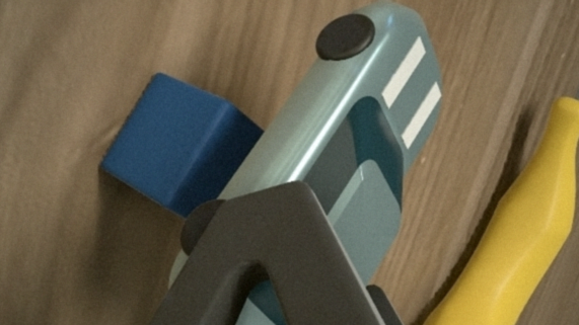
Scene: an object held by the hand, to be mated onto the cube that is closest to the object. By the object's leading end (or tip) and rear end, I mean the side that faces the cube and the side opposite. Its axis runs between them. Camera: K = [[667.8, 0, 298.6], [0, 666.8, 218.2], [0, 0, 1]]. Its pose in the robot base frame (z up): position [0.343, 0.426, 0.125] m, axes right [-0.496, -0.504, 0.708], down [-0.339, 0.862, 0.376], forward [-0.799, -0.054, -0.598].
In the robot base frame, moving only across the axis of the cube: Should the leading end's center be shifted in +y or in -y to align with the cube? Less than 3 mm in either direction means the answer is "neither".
+y
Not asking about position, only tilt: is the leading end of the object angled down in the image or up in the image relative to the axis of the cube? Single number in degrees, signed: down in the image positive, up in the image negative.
6
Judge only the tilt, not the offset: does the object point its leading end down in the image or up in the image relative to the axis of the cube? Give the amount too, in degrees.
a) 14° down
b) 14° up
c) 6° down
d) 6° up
c
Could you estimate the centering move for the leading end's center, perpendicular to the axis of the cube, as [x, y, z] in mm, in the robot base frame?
[-6.8, 5.7, 0.0]
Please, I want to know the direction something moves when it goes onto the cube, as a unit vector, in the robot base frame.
[0.00, 0.00, -1.00]
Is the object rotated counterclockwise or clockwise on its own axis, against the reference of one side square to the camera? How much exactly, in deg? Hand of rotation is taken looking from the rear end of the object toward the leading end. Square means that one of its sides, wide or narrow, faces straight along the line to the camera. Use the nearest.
Clockwise, 25°
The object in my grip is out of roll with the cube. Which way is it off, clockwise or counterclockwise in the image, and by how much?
Clockwise, by 12°.
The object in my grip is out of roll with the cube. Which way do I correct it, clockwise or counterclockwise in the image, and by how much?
Counterclockwise, by 12°.
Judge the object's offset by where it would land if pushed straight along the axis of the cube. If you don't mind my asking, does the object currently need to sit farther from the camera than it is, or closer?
farther
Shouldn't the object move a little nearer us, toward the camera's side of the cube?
No
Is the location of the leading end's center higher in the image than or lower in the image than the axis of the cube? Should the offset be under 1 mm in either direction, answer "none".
Higher
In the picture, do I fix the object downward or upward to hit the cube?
Fix it downward in the picture.
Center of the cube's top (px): (232, 178)
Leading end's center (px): (293, 173)
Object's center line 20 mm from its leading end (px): (380, 200)
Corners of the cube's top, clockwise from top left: (228, 97), (293, 151), (236, 248), (161, 208)
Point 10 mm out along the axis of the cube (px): (264, 194)
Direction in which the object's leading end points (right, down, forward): [-0.75, -0.28, 0.60]
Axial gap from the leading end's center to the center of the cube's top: 20 mm
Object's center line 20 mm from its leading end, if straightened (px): (375, 212)
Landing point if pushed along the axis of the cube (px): (227, 141)
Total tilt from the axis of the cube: 6°
